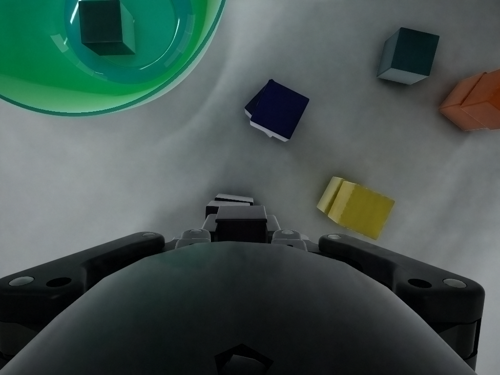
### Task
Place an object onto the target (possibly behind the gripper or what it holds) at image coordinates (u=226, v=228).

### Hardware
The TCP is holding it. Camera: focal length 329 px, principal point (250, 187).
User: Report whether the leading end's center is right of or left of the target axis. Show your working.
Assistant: Leading end at (241, 226), target at (226, 228)
Gap along the axis ≈ 3.4 mm
Pushed straight on, it lands at (242, 225)
Its miss has a component of 15.6 px right
Scale that way ≈ 1.72 px/mm
Offset = 15.6 / 1.72 = 9.1 mm
Answer: right
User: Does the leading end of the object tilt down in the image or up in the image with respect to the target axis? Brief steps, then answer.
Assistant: Leading end at (241, 226)
20 mm back along its center line: (241, 239)
If it were straight, that would be at (240, 234)
The difference has a component of 4.9 px down in the image
At about 1.92 px/mm, that's 4.9 / 1.92 = 2.6 mm
Its rear end leans asin(2.6 / 20) = 7° that way, so its leading end points up in the image
Answer: up
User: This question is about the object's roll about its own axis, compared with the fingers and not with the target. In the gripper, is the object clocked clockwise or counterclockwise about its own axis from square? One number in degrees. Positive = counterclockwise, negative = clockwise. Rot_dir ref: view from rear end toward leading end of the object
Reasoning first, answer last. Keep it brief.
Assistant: Across its leading end, its midline runs from (219, 226) to (264, 226)
Square in the fingers, that would run from (219, 226) to (264, 227)
So it's rolled about 1° counterclockwise
Answer: 1
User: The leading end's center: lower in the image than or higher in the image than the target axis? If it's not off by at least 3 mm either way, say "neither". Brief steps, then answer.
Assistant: Leading end at (241, 226), target at (226, 228)
Gap along the axis ≈ 3.4 mm
Pushed straight on, it lands at (242, 225)
Its miss has a component of 3.4 px up in the image
Scale that way ≈ 1.7 px/mm
Offset = 3.4 / 1.7 = 2.0 mm
Answer: neither
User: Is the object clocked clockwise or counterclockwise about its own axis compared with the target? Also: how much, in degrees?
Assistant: 4 degrees counterclockwise
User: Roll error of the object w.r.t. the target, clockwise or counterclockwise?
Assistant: counterclockwise
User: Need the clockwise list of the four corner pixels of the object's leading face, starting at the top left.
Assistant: (219, 205), (264, 205), (264, 247), (220, 248)
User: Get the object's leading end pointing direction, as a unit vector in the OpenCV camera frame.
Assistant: [-0.02, -0.21, 0.98]
